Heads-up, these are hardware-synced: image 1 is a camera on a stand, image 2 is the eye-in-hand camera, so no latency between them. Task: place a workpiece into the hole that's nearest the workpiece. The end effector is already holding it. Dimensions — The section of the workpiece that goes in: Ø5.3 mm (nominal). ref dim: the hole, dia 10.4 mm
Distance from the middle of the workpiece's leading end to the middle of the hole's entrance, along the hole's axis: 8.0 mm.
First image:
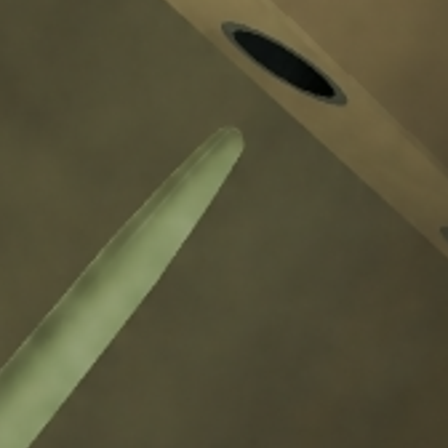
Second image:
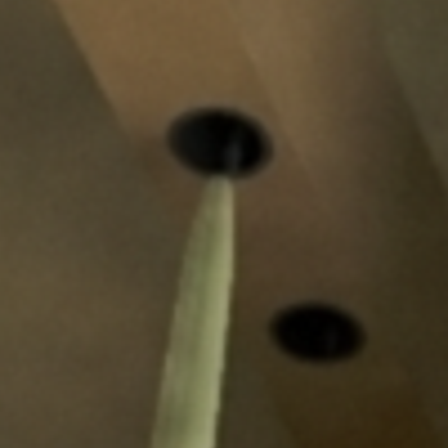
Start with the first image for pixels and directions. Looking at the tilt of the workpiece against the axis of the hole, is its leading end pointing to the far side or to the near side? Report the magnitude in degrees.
16.7° to the far side

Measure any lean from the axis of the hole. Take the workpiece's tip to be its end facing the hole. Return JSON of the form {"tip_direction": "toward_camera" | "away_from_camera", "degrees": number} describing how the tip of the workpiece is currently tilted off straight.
{"tip_direction": "away_from_camera", "degrees": 16.7}

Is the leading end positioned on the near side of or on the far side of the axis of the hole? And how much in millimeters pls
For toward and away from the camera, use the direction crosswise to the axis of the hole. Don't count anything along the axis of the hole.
3 mm to the near side

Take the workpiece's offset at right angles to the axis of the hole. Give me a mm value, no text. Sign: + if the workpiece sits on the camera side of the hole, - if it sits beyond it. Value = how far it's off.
3

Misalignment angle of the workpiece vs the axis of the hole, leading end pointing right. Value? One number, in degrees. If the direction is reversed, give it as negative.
5.9

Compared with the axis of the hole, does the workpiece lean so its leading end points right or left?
Right

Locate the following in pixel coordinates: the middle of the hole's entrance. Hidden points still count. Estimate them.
(283, 64)

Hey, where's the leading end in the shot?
(235, 133)

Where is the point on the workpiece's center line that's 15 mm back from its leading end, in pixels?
(134, 257)

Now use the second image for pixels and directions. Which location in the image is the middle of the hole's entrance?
(219, 144)

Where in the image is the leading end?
(219, 182)

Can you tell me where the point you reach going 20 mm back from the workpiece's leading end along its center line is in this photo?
(205, 281)

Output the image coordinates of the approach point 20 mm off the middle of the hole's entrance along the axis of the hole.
(196, 277)

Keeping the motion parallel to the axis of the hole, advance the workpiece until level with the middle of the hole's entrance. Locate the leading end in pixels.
(228, 131)

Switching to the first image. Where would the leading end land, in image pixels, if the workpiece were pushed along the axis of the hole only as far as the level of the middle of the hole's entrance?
(284, 56)
